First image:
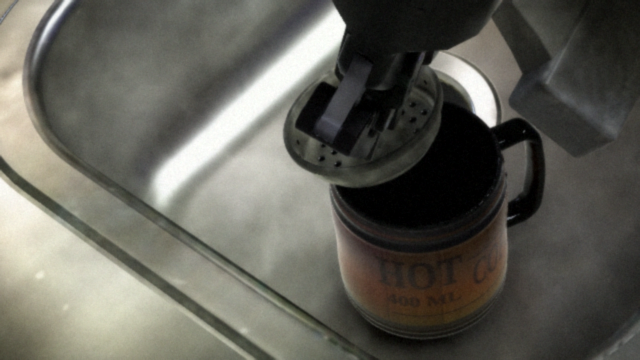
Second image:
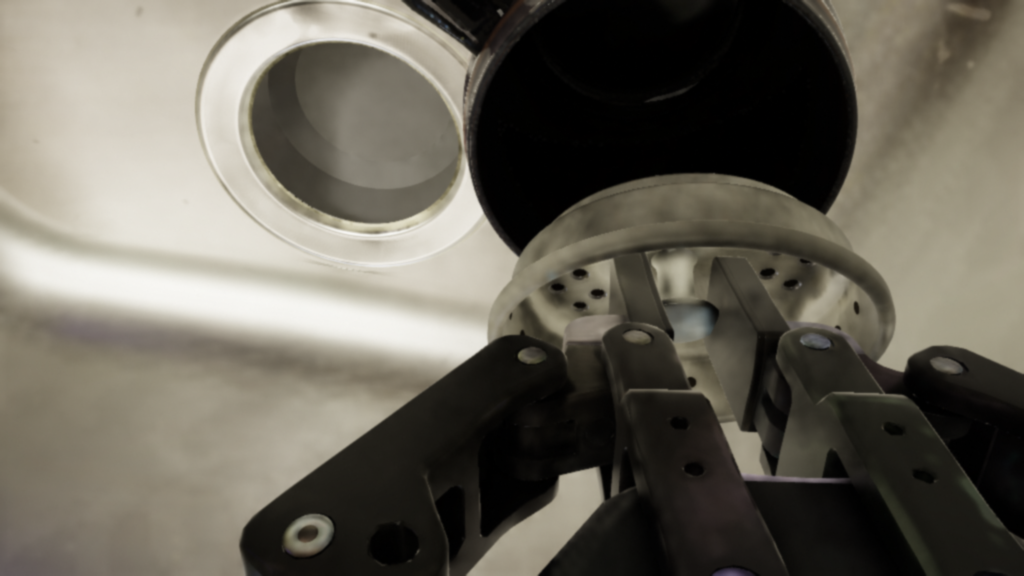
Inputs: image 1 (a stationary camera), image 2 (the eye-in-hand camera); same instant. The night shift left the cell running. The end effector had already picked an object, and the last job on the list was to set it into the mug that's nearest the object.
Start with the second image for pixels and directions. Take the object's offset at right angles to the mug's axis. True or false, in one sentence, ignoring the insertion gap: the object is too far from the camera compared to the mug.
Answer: True, it is too far from the camera.
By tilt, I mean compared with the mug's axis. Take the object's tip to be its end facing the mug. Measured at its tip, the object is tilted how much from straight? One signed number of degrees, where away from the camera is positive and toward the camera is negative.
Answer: -17°
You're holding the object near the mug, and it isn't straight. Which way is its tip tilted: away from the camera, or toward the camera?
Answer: toward
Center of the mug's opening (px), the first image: (416, 161)
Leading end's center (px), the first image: (375, 142)
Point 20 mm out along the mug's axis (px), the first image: (414, 136)
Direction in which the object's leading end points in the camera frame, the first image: [0.35, 0.67, 0.65]
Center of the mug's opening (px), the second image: (658, 160)
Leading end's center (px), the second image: (674, 259)
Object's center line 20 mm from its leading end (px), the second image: (680, 337)
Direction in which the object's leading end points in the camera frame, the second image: [0.05, -0.85, 0.53]
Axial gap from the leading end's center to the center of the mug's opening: 10.3 mm
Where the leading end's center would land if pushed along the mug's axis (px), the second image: (670, 232)
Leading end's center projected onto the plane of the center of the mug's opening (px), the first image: (377, 155)
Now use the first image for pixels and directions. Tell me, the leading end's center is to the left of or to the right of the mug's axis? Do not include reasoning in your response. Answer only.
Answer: Left
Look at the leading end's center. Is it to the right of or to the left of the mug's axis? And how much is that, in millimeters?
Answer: Left, 19.2 mm
